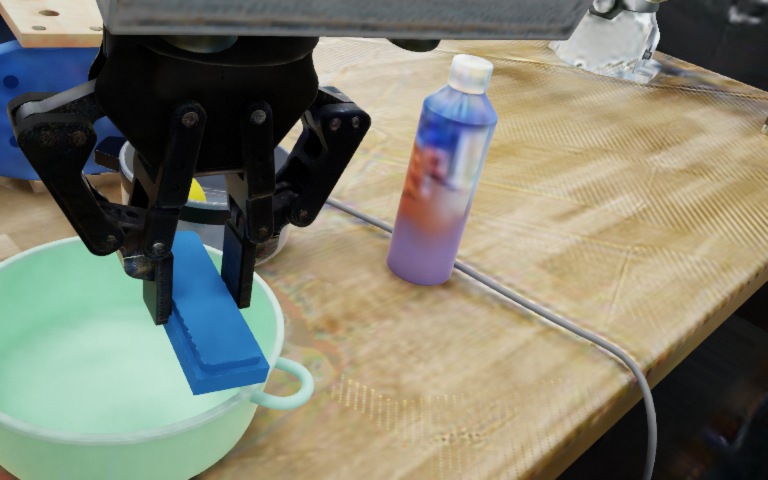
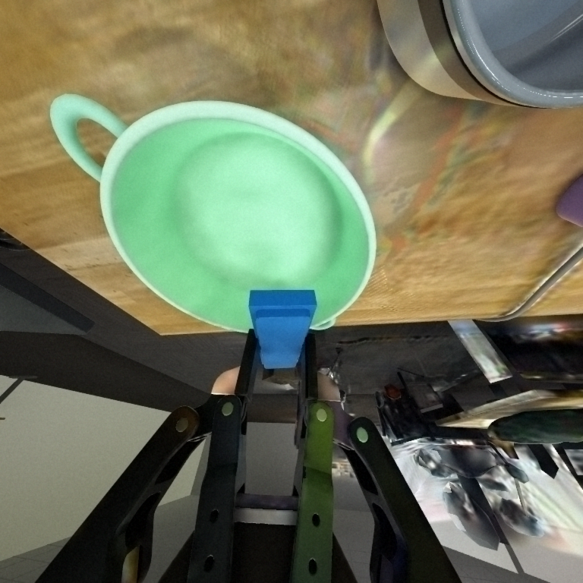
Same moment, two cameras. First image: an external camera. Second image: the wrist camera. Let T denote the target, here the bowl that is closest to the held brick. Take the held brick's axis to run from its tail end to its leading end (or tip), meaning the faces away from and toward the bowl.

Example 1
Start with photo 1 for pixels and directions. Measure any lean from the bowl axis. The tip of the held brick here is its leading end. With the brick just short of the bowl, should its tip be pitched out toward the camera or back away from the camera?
Out toward the camera

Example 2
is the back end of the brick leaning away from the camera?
no

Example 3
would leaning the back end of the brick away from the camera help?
yes

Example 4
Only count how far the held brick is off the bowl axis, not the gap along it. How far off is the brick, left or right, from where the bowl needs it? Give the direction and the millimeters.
30.8 mm right

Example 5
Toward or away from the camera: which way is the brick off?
Toward the camera

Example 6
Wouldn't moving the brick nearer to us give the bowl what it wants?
No

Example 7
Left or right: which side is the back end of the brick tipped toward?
Right

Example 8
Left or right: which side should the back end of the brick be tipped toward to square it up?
Left

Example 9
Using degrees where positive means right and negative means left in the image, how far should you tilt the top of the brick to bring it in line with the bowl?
-7°
